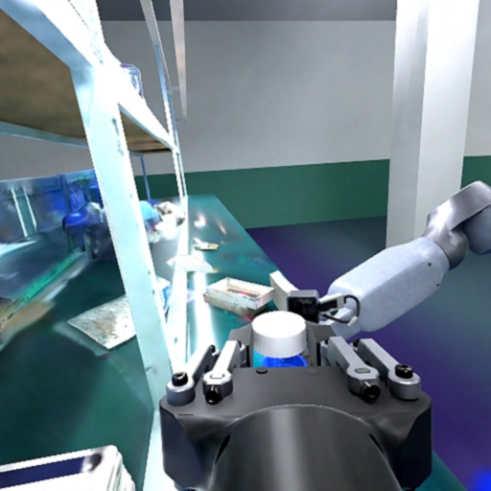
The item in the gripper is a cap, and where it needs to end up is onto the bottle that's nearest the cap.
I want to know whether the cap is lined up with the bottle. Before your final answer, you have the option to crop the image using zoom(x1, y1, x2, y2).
zoom(220, 280, 320, 380)
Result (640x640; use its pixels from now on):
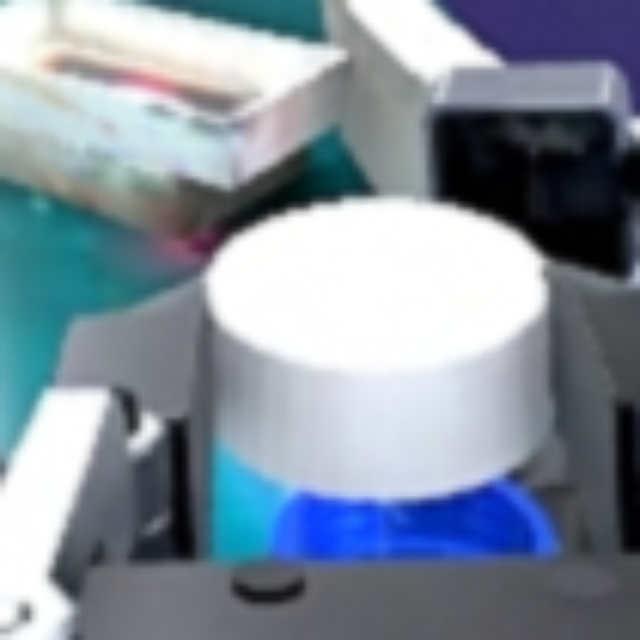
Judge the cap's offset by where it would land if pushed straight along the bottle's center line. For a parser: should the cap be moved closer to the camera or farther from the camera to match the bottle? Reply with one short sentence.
It should be moved closer to the camera.
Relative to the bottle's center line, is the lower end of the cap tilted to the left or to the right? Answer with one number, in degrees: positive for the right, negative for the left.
0
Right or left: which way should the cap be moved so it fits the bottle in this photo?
right
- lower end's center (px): (381, 404)
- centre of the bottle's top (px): (413, 536)
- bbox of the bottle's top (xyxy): [272, 456, 555, 627]
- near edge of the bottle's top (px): (417, 628)
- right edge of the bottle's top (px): (556, 536)
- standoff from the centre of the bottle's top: 14 mm
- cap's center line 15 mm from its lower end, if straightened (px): (375, 274)
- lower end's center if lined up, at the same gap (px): (408, 415)
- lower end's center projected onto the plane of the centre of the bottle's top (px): (385, 524)
